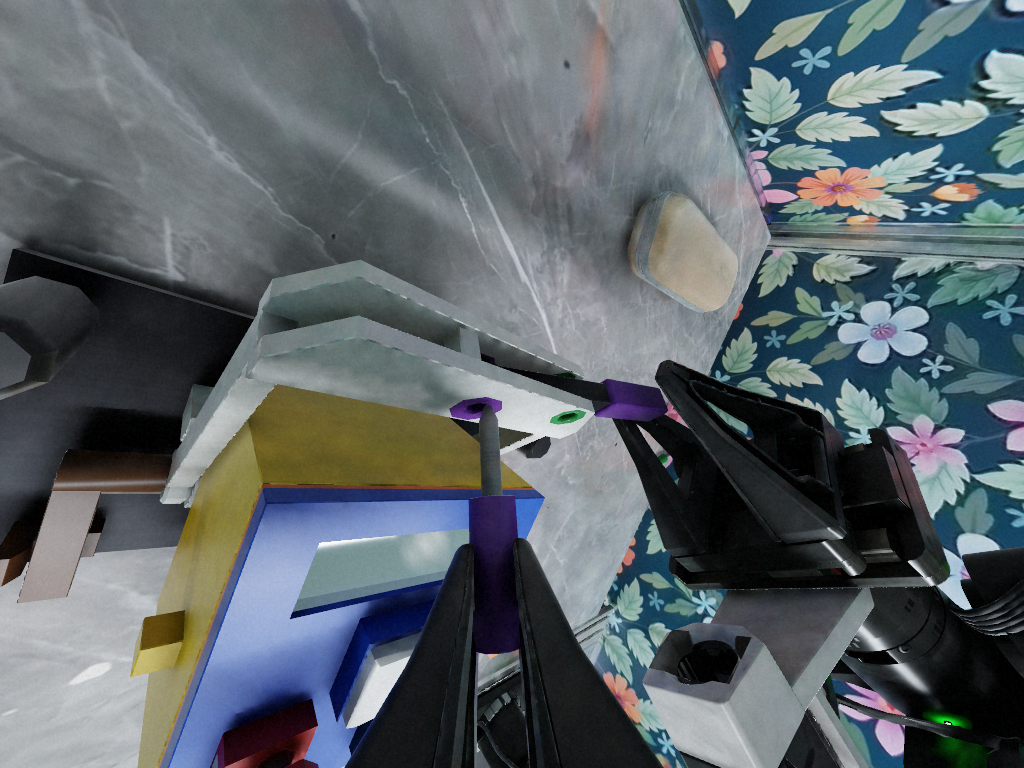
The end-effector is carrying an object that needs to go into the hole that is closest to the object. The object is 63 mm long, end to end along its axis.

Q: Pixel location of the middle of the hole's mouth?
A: [476, 409]
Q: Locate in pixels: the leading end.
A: [487, 405]
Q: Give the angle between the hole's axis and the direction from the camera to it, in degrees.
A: 67.0 degrees
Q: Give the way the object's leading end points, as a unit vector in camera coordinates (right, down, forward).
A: [-0.07, -0.91, 0.41]
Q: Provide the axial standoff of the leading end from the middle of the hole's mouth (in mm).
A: 1.1 mm
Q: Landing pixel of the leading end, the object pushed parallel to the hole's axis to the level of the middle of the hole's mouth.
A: [487, 402]
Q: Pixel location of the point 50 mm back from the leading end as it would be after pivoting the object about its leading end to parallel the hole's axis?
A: [514, 583]
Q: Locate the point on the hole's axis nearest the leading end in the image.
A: [476, 412]
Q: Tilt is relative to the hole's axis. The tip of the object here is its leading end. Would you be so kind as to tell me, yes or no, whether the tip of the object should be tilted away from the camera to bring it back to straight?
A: Yes
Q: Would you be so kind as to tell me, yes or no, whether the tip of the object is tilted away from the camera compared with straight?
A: No
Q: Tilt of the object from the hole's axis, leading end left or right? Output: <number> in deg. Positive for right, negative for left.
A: 5.6
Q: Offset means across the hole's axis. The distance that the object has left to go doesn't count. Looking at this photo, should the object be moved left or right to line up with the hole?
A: It should be moved left.
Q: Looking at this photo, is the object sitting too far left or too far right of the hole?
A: It's sitting too far right.
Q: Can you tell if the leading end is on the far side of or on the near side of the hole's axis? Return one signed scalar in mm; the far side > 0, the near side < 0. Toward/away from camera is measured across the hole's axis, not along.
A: -3.9
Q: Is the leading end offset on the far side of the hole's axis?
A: no
